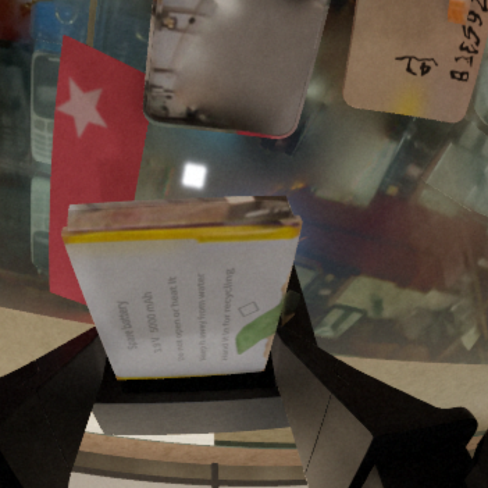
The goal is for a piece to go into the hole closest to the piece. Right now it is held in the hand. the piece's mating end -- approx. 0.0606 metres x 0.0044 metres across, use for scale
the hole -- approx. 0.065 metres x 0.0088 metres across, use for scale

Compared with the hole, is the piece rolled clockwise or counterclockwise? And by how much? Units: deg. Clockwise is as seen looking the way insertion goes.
counterclockwise, 1 degree
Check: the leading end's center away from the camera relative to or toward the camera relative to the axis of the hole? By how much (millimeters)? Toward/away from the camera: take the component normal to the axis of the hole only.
away, 3 mm
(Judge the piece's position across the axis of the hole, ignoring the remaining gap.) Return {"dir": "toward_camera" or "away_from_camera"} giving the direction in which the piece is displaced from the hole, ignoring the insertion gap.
{"dir": "away_from_camera"}
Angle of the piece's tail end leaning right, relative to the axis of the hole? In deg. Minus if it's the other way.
0
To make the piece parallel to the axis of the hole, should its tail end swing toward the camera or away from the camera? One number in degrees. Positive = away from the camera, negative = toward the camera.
5
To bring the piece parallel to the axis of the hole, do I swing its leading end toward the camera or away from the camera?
toward
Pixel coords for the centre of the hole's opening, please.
(201, 382)
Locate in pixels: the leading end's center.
(190, 373)
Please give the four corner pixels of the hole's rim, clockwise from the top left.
(122, 374), (278, 368), (281, 386), (121, 393)
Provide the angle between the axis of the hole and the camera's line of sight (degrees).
29 degrees
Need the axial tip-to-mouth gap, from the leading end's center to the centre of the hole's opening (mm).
2 mm
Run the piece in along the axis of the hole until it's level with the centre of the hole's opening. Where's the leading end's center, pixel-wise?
(190, 375)
